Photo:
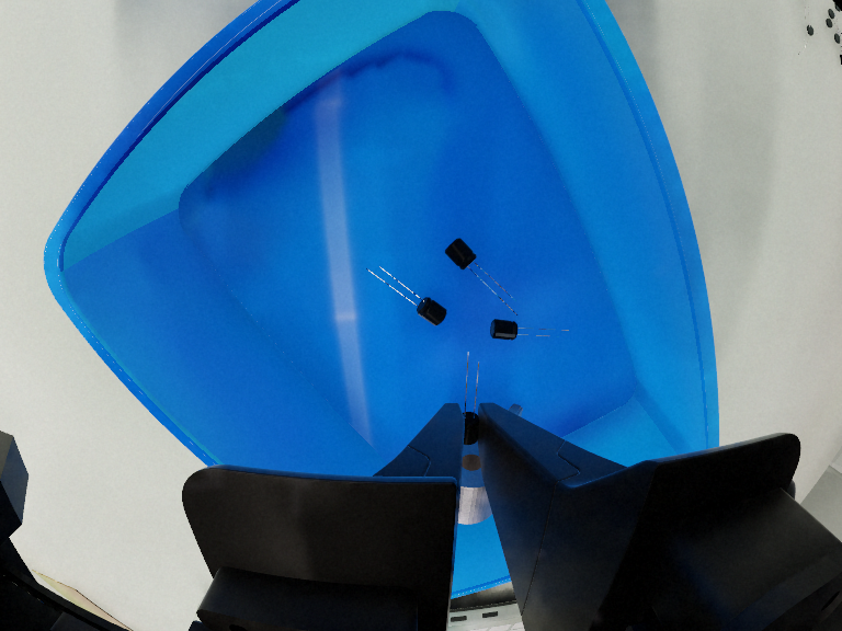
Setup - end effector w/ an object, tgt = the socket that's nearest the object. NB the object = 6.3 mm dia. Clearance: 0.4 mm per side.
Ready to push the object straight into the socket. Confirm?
Not yet. Move the object 2.2 mm right and 5.3 mm away from the camera. Then slide it straight in.
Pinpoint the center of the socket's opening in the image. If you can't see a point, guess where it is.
[471, 462]
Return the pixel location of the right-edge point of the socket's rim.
[483, 463]
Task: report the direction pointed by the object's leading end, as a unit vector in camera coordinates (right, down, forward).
[0.00, 0.89, 0.46]
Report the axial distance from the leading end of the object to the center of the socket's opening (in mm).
16.0
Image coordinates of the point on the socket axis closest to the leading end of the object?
[476, 426]
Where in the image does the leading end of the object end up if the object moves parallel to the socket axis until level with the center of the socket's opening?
[463, 474]
